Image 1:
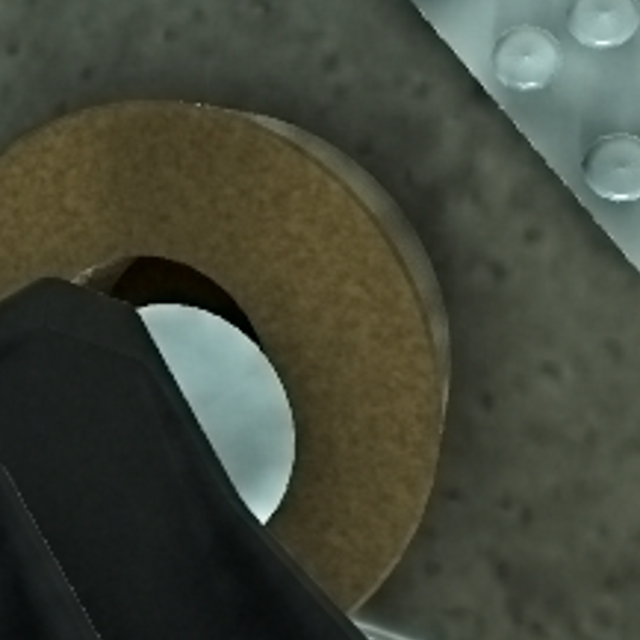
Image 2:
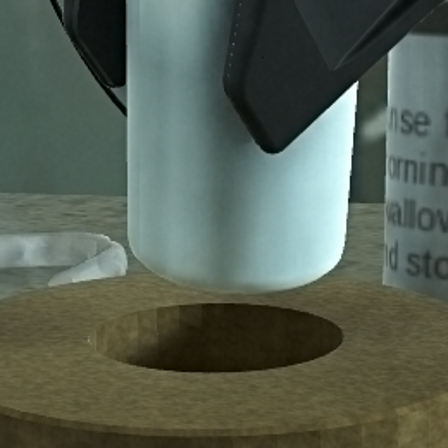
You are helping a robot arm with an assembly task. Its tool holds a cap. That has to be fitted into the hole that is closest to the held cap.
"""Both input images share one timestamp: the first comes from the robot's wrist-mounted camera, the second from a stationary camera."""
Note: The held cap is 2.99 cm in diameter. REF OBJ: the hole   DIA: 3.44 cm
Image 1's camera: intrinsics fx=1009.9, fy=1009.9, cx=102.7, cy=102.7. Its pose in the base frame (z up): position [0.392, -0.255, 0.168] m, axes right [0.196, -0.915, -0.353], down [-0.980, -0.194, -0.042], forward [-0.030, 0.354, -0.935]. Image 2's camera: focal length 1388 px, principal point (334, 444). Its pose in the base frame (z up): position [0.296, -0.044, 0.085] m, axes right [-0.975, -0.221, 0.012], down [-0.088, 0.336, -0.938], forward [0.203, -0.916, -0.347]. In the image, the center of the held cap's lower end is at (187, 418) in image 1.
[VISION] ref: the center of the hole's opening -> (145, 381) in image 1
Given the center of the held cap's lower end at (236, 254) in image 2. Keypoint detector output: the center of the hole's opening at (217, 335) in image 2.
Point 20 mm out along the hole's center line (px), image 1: (92, 417)
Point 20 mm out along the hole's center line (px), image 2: (214, 187)
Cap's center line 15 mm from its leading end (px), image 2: (239, 150)
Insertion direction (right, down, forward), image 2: [-0.01, 0.94, 0.35]
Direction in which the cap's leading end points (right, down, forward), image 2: [-0.07, 0.86, 0.51]
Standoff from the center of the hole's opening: 9.3 mm
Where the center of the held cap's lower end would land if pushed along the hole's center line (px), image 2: (236, 318)
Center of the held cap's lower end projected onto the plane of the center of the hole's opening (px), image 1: (206, 401)
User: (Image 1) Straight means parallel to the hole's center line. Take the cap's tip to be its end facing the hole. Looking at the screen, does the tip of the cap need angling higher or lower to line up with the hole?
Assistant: Lower
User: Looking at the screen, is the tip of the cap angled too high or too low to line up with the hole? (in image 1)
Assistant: Too high
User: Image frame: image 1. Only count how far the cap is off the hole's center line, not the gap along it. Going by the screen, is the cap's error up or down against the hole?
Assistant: The error is down on the screen.
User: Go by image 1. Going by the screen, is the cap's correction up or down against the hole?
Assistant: The correction is up on the screen.
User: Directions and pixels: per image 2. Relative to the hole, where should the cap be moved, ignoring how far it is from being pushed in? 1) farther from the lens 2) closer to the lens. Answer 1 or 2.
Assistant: 2
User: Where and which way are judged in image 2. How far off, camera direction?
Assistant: 8.5 mm too far from the camera.
